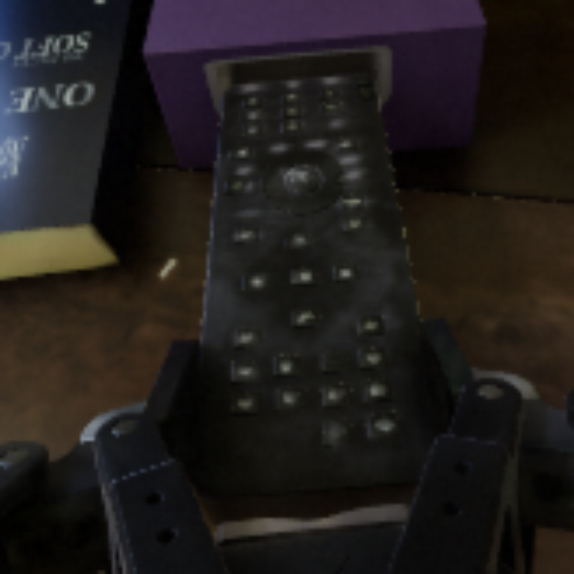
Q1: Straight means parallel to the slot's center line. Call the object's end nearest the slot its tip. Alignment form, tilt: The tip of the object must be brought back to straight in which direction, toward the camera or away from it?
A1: The tip must be brought back 3.9° toward the camera.
